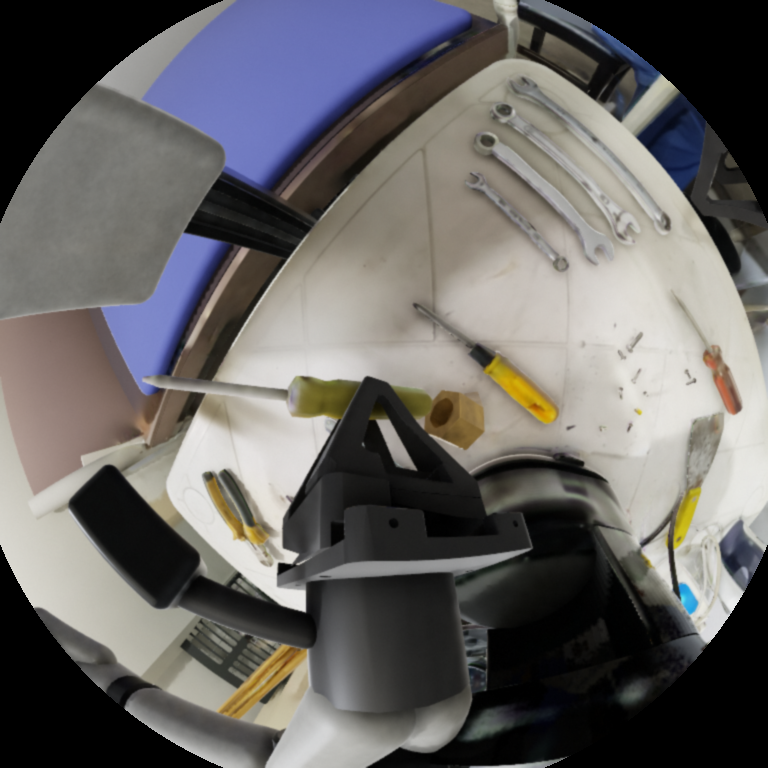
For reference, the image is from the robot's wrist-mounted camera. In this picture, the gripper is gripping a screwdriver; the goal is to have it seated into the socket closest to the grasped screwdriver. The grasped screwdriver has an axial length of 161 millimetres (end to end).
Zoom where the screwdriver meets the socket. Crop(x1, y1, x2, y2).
crop(380, 370, 480, 470)
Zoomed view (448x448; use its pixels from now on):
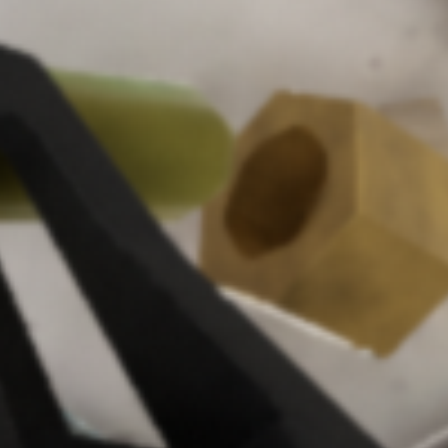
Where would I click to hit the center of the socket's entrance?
(275, 191)
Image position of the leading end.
(208, 154)
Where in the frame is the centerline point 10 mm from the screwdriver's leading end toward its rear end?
(155, 150)
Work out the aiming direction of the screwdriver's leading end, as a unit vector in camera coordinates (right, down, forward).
[0.82, 0.09, 0.56]
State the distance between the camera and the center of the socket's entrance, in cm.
19.5 cm
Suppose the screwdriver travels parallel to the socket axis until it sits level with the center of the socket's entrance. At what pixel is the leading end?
(275, 191)
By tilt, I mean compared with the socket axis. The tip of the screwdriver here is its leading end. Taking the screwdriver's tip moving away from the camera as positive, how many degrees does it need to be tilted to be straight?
-10°
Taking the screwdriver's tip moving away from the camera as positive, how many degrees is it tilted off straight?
10°
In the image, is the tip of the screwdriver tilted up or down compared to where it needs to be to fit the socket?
up
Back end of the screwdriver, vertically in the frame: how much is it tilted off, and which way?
18°, down
